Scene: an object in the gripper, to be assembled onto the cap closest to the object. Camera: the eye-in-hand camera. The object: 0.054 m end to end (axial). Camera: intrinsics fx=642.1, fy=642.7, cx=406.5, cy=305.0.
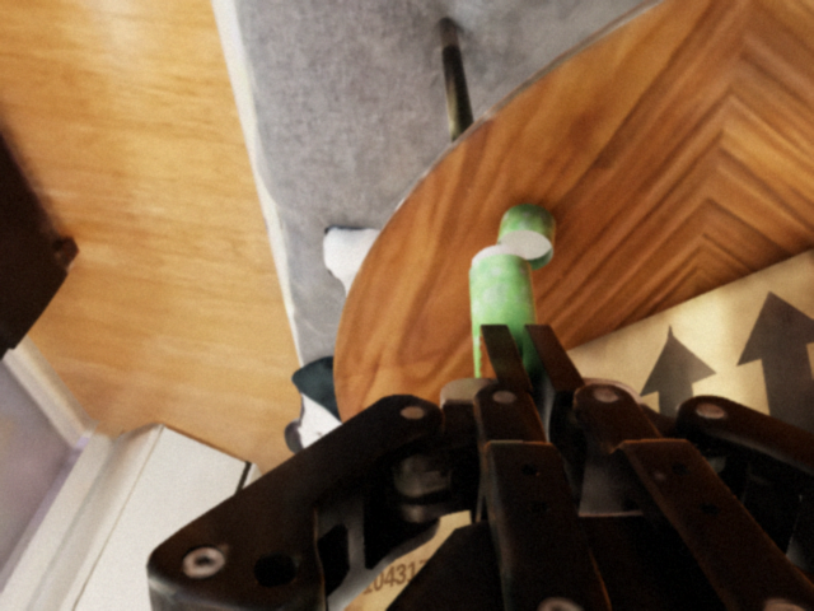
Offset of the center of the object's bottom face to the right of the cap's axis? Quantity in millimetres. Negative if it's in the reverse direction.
-7.5
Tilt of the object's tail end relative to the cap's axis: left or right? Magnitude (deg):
13° right
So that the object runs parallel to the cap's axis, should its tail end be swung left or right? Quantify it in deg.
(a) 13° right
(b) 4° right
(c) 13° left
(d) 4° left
c
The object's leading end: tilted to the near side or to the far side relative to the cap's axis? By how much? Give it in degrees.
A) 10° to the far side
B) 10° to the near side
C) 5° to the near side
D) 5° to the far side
B
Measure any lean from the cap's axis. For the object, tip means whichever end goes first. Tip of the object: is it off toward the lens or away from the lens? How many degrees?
Toward the lens, 10°
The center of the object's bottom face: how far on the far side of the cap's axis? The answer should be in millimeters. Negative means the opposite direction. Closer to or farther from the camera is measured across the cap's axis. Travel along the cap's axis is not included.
-10.2
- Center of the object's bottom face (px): (498, 258)
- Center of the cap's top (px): (525, 241)
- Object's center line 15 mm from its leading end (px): (502, 302)
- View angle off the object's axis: 55°
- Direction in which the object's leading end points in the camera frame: [-0.01, -0.86, 0.51]
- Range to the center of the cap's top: 21.4 cm
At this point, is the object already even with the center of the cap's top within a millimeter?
No
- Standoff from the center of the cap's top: 20.1 mm
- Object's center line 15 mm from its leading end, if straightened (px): (492, 296)
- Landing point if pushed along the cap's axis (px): (506, 214)
